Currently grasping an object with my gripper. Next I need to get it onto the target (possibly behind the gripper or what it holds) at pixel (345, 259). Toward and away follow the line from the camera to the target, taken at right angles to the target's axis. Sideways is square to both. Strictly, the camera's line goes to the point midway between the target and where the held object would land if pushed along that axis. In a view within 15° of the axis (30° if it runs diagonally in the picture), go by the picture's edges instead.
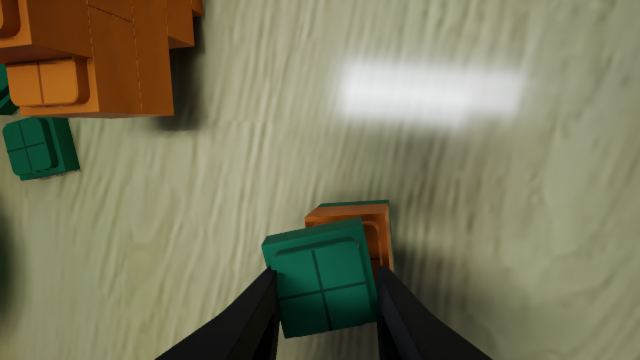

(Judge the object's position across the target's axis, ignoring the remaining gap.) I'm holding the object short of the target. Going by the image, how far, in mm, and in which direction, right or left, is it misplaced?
4.7 mm, left
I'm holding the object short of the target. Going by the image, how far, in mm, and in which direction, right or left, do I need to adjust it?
4.7 mm, right
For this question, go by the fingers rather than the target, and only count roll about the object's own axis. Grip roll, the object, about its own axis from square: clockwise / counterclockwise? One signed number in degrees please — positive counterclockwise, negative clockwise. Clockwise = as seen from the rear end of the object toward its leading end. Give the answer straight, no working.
12
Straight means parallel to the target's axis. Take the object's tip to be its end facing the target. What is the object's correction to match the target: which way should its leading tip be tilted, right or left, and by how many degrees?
Right, 11 degrees
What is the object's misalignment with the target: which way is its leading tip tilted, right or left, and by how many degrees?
Left, 11 degrees
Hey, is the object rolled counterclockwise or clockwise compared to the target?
counterclockwise
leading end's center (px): (323, 271)
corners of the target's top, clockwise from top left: (307, 226), (378, 223), (384, 293), (314, 293)
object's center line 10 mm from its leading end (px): (322, 284)
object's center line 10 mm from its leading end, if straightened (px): (315, 283)
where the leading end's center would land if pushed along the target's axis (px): (333, 254)
